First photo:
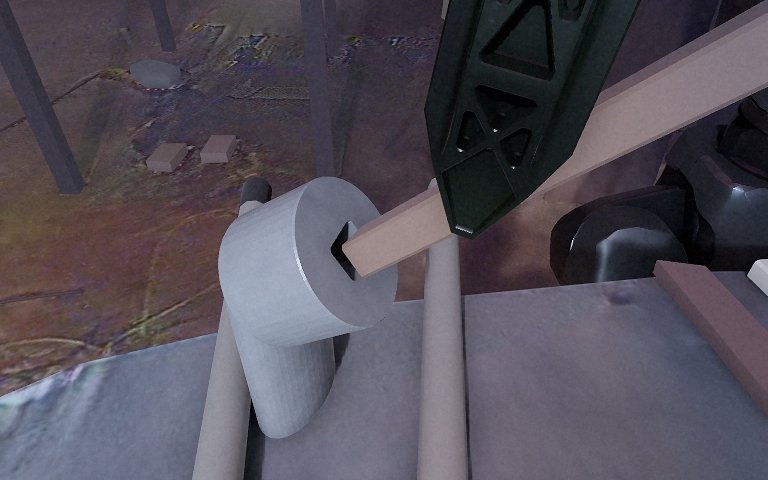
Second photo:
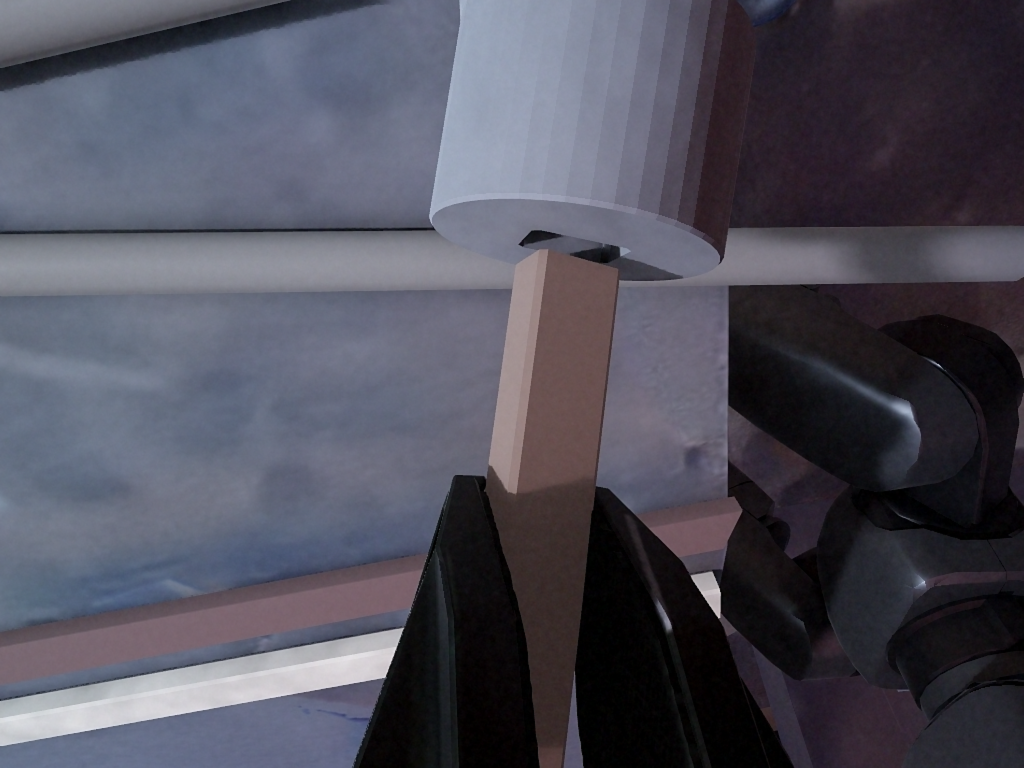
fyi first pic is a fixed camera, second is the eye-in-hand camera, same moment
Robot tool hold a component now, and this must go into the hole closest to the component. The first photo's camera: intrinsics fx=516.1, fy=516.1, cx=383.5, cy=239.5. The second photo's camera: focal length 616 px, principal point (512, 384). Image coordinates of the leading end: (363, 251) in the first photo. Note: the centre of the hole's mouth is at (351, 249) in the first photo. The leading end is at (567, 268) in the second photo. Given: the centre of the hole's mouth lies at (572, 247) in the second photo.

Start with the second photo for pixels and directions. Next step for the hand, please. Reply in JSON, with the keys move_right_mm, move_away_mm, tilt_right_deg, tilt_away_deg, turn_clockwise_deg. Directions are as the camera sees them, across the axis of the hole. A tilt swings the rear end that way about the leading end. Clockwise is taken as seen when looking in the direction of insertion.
{"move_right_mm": 0.3, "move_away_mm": -1.8, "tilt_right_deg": -2, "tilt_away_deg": 7, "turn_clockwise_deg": -11}
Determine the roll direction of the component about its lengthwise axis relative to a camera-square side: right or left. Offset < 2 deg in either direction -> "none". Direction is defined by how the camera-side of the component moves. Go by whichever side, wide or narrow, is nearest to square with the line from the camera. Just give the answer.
Right
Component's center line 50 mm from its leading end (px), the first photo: (517, 171)
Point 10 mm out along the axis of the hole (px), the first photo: (379, 239)
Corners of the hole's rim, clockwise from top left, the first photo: (348, 217), (372, 249), (354, 283), (328, 250)
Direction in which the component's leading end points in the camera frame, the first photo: [-0.72, 0.37, 0.59]
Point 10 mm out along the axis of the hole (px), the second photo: (562, 311)
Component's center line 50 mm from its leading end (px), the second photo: (526, 592)
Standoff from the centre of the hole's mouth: 2.9 mm
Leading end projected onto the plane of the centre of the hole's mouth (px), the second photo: (570, 250)
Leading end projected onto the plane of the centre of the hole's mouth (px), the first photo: (355, 254)
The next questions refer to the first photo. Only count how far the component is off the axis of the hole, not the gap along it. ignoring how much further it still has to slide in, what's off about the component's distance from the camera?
it's too far
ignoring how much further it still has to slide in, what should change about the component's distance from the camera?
make it closer
